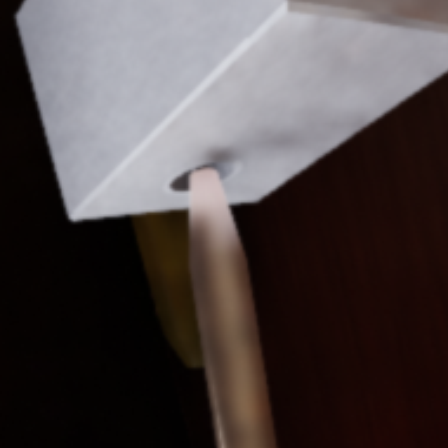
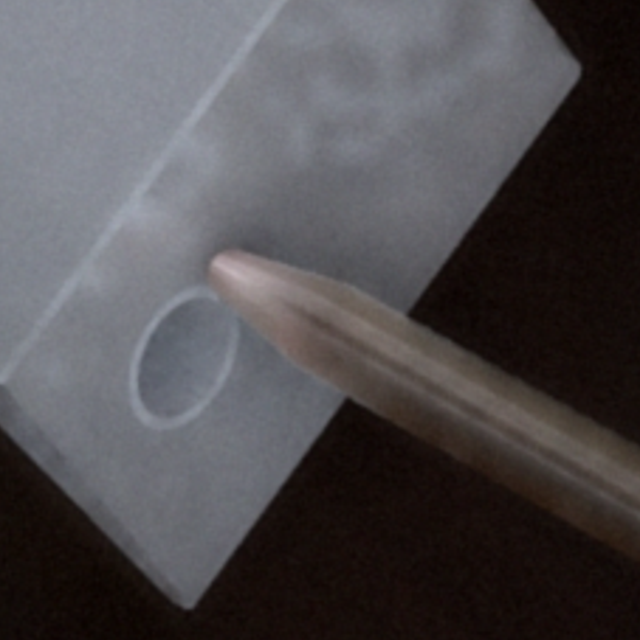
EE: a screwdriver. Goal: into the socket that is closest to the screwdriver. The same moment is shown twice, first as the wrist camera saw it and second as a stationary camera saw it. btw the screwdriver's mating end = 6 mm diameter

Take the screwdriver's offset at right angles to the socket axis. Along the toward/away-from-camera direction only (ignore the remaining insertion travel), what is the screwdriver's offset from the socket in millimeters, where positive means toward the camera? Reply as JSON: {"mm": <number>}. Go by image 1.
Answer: {"mm": 6.4}

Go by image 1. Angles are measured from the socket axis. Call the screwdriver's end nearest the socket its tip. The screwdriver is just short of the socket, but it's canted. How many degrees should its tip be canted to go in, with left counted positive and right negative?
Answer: +8°

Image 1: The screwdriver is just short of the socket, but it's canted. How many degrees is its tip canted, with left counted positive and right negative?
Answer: -8°
